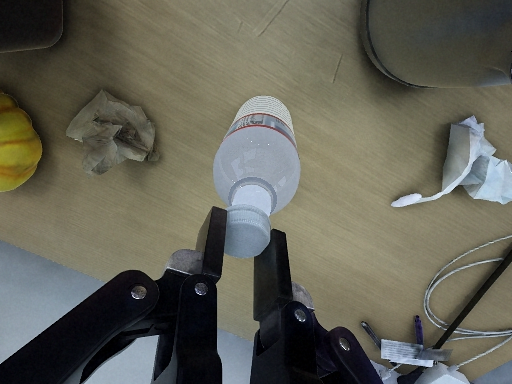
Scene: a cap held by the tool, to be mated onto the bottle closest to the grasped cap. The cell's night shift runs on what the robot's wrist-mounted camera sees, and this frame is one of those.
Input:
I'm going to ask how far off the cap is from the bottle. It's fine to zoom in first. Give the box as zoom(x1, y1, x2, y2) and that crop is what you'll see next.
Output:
zoom(190, 160, 290, 260)
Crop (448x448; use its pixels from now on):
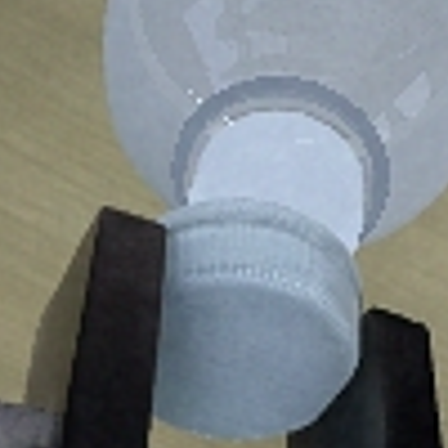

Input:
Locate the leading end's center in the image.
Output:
(238, 289)

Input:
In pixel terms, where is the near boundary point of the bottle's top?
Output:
(286, 145)

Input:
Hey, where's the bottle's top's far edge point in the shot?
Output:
(261, 293)

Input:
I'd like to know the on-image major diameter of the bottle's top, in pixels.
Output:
176 px

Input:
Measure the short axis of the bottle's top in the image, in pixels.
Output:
148 px

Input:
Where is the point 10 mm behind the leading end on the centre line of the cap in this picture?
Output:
(234, 356)

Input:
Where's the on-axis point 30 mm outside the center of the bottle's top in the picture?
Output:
(251, 376)

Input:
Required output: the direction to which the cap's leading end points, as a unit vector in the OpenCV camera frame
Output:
[0.01, -0.63, 0.77]

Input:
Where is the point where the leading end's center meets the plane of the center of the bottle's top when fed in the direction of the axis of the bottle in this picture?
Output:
(251, 214)

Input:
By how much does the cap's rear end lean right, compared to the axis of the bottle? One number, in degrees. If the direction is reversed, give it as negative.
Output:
5

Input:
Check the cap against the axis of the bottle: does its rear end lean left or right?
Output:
right

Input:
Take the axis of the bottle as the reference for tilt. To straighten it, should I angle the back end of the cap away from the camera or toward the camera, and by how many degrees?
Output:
Toward the camera, 10 degrees

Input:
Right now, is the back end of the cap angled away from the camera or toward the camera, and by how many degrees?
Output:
Away from the camera, 10 degrees
